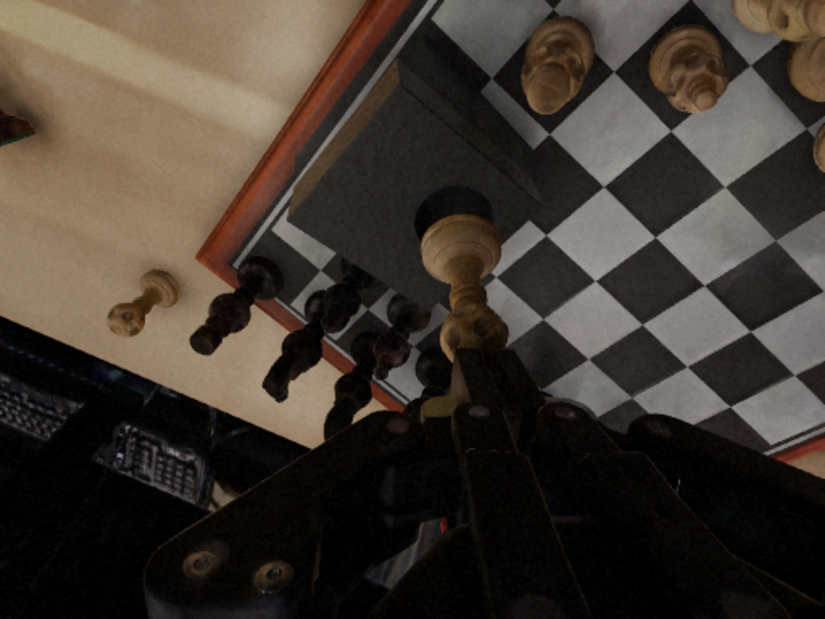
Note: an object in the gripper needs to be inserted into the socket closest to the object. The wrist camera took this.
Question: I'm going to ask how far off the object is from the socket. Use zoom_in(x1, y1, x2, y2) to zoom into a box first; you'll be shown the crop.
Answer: zoom_in(330, 60, 700, 430)
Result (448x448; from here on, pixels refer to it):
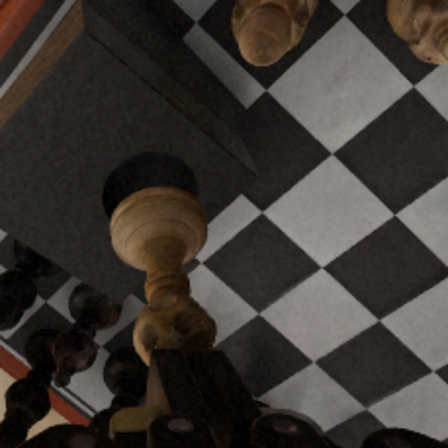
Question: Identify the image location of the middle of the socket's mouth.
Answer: [150, 196]
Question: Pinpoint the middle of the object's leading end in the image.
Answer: [157, 221]
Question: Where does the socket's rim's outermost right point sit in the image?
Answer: [198, 185]
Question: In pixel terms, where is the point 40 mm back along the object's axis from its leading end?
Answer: [172, 325]
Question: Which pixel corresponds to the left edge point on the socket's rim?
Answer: [103, 206]
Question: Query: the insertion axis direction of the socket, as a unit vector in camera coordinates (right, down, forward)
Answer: [-0.06, -0.64, 0.77]
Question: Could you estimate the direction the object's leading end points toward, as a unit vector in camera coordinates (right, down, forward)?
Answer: [-0.04, -0.75, 0.66]
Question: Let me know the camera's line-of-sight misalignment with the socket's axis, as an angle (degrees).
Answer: 32 deg
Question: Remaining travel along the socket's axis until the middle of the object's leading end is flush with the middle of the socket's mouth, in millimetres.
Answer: 36.5 mm
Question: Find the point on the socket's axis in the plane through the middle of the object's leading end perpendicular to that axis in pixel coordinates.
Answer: [163, 256]
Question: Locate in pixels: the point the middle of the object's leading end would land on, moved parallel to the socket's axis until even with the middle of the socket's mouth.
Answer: [144, 162]
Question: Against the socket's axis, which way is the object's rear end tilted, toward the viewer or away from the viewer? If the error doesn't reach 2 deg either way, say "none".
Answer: away
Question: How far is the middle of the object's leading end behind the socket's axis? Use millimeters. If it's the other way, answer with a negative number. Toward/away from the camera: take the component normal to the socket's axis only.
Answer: -13.4
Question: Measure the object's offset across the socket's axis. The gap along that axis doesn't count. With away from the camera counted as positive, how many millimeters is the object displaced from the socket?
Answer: -13.4 mm
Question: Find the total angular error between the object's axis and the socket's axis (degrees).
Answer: 9 deg
